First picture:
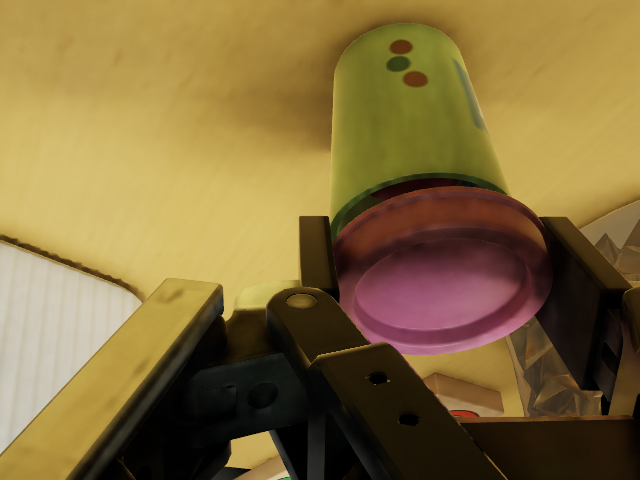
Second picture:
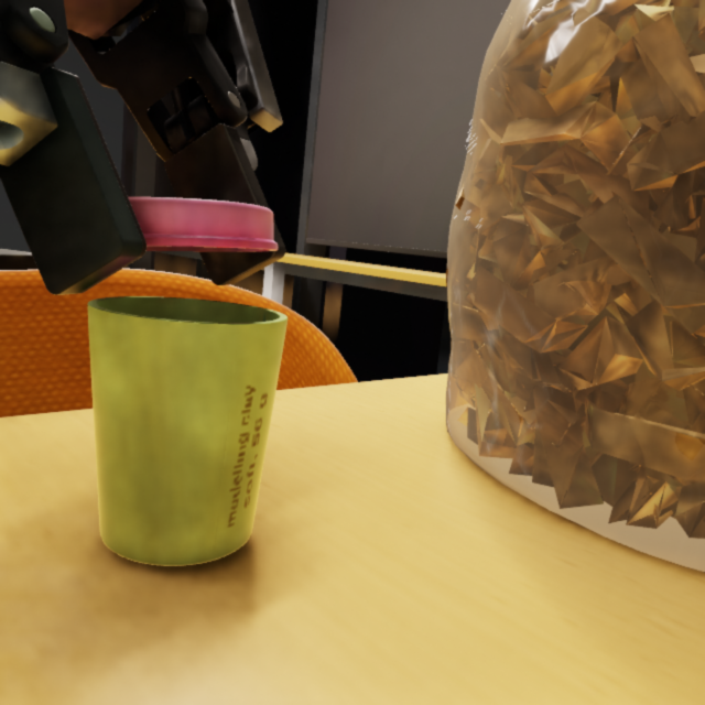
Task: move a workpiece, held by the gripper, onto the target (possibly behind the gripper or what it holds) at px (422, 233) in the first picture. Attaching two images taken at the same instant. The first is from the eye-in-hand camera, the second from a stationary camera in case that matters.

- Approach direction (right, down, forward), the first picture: [-0.04, -0.82, 0.57]
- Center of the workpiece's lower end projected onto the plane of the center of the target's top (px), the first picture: [427, 216]
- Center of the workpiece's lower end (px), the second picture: [172, 249]

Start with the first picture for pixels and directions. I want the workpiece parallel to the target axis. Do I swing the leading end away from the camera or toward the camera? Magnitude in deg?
Toward, 6 degrees

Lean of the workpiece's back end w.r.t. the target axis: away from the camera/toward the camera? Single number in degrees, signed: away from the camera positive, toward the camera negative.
-6
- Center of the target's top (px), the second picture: [191, 308]
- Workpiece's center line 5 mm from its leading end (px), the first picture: [438, 281]

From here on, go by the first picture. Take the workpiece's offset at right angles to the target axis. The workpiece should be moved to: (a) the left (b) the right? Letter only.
a

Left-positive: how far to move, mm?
2.0 mm
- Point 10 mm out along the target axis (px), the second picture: [194, 265]
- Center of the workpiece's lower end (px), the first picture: [435, 263]

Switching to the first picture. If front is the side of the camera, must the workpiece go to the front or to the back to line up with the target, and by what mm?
To the back, 6.5 mm.

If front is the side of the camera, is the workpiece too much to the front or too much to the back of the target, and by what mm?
Too much to the front, 6.5 mm.
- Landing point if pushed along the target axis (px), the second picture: [169, 304]
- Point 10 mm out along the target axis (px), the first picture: [427, 268]
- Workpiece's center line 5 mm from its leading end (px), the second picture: [172, 227]

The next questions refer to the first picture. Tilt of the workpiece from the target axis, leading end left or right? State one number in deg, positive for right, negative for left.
-1

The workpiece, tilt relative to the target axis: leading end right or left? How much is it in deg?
Left, 1 degree

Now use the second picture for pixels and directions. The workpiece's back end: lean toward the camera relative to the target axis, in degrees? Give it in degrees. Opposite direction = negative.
-3

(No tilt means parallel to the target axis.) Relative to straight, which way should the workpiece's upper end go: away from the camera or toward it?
Its upper end should go toward the camera.
